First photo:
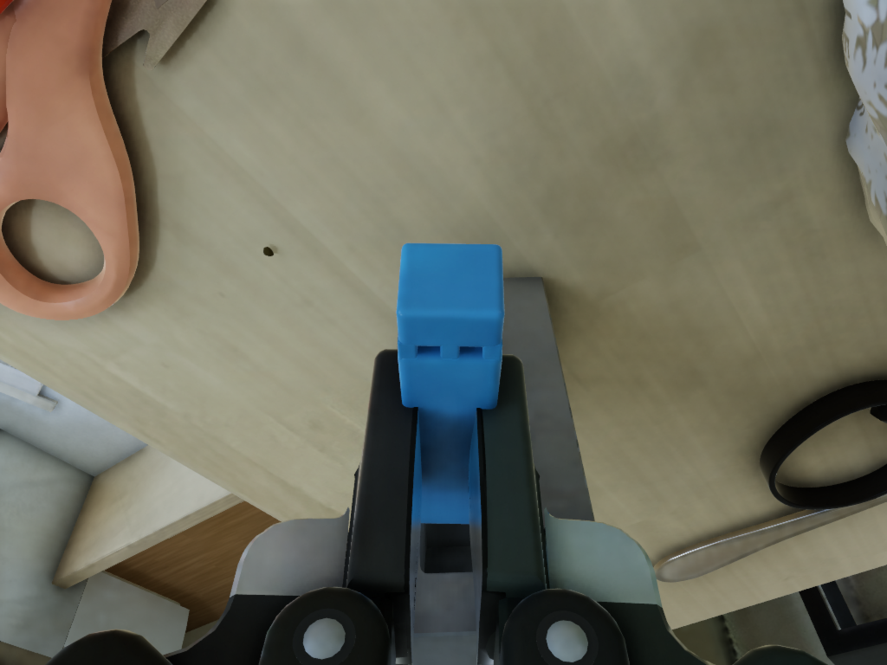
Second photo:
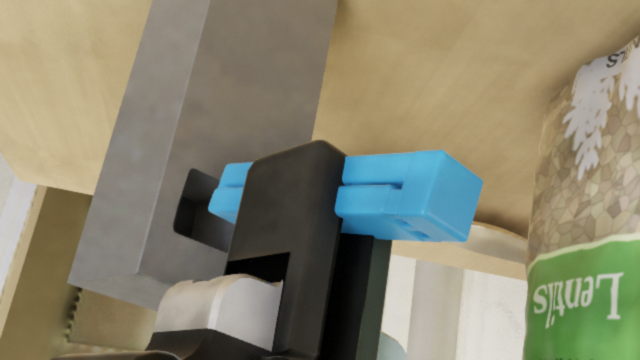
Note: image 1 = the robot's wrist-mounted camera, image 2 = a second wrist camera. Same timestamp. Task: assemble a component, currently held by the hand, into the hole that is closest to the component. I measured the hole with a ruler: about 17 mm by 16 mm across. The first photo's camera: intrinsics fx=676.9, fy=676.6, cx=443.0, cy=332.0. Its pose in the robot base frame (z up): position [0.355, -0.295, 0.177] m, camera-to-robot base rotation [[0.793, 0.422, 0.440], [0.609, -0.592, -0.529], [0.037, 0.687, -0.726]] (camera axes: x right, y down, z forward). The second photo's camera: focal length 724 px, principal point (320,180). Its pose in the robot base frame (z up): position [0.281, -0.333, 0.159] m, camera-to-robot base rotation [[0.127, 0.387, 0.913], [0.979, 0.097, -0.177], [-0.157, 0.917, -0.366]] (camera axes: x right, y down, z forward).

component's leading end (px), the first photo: (448,496)
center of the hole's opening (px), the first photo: (463,533)
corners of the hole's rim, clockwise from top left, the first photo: (419,500), (502,497), (510,570), (419,573)
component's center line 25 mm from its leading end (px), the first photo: (450,430)
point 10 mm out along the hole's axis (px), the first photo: (463,505)
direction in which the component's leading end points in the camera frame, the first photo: [0.00, 0.60, 0.80]
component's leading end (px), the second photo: (235,197)
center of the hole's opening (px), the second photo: (210,210)
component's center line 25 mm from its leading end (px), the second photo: (310,199)
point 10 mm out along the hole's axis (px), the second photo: (236,204)
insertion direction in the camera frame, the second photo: [-0.69, 0.16, 0.70]
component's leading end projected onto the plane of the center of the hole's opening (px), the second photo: (200,205)
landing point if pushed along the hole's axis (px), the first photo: (449,533)
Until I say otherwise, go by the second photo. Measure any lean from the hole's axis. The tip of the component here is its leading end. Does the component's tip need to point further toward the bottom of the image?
Yes
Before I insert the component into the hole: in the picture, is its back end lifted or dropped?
Dropped
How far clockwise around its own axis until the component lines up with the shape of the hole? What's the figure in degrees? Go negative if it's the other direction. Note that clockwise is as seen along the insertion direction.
-3
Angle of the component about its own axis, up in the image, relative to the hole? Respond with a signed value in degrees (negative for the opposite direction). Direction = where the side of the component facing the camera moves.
3
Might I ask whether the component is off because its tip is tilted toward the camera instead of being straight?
No
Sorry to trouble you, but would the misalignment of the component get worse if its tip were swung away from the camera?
Yes
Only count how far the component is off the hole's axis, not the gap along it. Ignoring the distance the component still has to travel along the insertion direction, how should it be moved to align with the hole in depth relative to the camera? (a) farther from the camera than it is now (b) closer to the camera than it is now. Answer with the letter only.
a
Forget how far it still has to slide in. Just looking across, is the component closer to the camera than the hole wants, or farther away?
closer
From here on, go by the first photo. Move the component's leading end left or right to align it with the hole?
right
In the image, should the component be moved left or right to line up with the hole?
Right
